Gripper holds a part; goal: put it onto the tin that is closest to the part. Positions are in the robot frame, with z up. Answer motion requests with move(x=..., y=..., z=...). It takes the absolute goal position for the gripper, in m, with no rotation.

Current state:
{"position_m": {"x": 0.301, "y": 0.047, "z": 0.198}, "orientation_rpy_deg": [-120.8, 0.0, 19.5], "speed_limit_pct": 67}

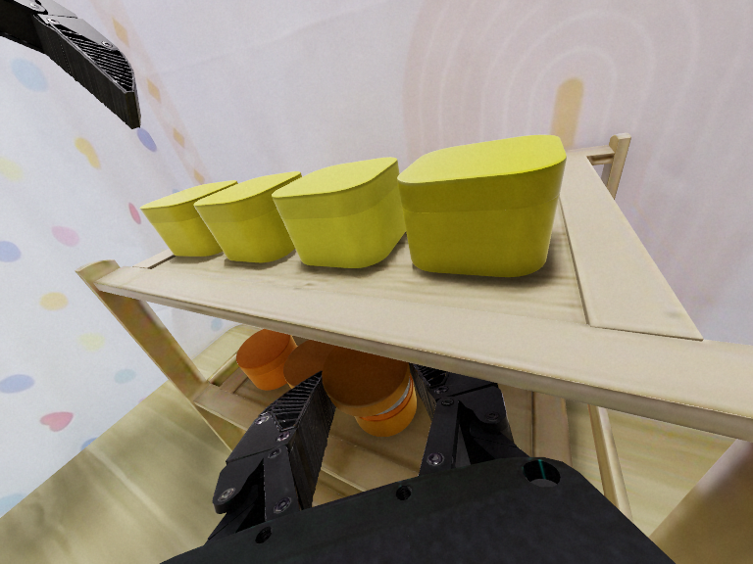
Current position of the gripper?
{"x": 0.301, "y": 0.047, "z": 0.198}

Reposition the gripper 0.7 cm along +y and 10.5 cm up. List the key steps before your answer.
Now at {"x": 0.301, "y": 0.047, "z": 0.198}
Move by {"x": 0.000, "y": 0.007, "z": 0.105}
x: 0.301 + 0.000 = 0.301
y: 0.047 + 0.007 = 0.054
z: 0.198 + 0.105 = 0.303
So: move(x=0.301, y=0.054, z=0.303)

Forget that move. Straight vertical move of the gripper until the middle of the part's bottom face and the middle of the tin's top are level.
move(x=0.301, y=0.047, z=0.165)
